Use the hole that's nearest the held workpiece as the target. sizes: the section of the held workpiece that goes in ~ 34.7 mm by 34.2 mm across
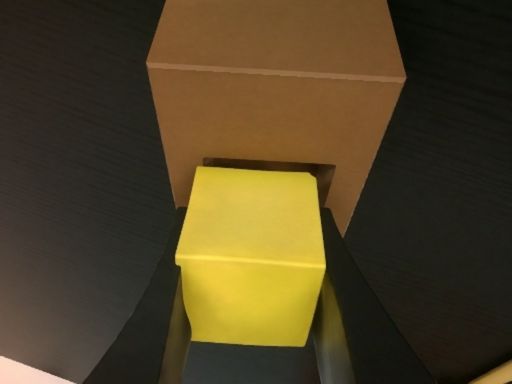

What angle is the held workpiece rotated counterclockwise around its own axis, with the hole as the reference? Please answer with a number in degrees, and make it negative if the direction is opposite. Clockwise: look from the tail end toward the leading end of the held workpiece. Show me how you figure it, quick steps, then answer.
Across its leading end, its midline runs from [197, 209] to [307, 215]
Matched to the hole, that would run from [197, 210] to [307, 215]
So it's rolled about 1° clockwise
Answer: -1

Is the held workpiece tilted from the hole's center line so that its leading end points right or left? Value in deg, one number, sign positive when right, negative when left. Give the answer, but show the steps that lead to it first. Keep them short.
Leading end at [252, 212]
30 mm back along its center line: [250, 290]
If it were straight, that would be at [247, 305]
The difference has a component of 2.8 px right
At about 3.81 px/mm, that's 2.8 / 3.81 = 0.7 mm
Its tail end leans asin(0.7 / 30) = 1° that way, so its leading end points left
Answer: -1

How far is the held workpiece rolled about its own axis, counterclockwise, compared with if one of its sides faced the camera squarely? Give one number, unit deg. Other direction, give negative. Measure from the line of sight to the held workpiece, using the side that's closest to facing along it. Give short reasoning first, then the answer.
Across its leading end, its midline runs from [197, 209] to [307, 215]
Square to the camera, that would run from [197, 211] to [307, 214]
So it's rolled about 2° clockwise
Answer: -2

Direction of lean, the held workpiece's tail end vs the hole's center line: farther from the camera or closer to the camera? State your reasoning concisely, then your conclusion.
If it were straight, the held workpiece would be seen about 56° from end-on
It's seen about 42° from end-on
Its tail end leans 56 - 42 = 14° closer to the camera, so its leading end points farther from the camera
Answer: Closer

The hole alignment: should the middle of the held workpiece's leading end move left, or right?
Right

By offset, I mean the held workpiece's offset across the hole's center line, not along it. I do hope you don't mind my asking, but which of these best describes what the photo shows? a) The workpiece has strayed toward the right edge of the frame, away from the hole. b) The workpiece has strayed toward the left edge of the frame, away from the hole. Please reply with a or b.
b

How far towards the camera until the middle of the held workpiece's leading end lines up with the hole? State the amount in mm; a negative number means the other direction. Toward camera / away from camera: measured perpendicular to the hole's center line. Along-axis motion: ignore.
+0.4
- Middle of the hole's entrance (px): [265, 199]
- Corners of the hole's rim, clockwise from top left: [201, 156], [336, 164], [316, 234], [208, 227]
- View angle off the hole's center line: 54°
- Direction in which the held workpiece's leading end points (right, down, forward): [0.01, -0.63, 0.78]
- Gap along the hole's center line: 5.0 mm
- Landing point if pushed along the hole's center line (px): [253, 199]
